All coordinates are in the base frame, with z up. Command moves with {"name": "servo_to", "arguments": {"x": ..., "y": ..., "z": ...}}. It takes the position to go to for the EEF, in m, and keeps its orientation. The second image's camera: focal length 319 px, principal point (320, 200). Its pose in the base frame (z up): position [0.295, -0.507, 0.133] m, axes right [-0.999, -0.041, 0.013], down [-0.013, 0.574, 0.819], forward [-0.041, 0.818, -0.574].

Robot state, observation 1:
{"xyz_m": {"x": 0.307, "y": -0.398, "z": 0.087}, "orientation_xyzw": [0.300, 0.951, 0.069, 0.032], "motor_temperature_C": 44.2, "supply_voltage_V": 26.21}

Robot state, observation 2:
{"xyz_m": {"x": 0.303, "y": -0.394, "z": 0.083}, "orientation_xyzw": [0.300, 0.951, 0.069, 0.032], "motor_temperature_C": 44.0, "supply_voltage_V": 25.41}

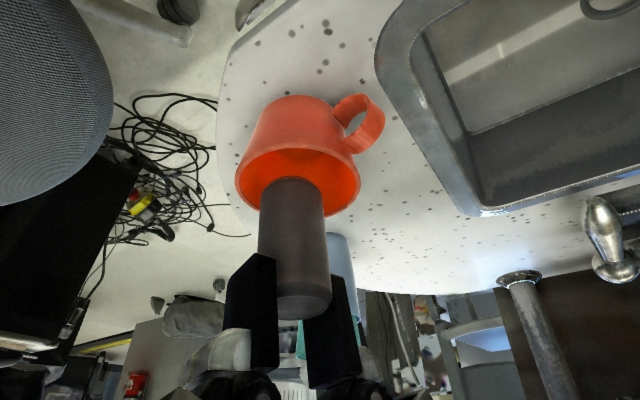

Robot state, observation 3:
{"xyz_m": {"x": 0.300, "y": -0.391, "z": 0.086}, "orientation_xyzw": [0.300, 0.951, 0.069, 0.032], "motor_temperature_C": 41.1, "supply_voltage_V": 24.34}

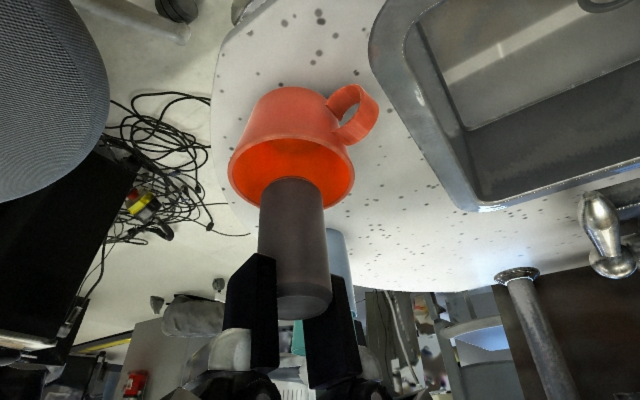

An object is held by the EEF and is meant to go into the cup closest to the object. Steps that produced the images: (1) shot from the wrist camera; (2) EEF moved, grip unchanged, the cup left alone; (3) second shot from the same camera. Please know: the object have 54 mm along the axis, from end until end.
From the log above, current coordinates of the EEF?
{"x": 0.300, "y": -0.391, "z": 0.086}

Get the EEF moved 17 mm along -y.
{"name": "servo_to", "arguments": {"x": 0.300, "y": -0.408, "z": 0.086}}
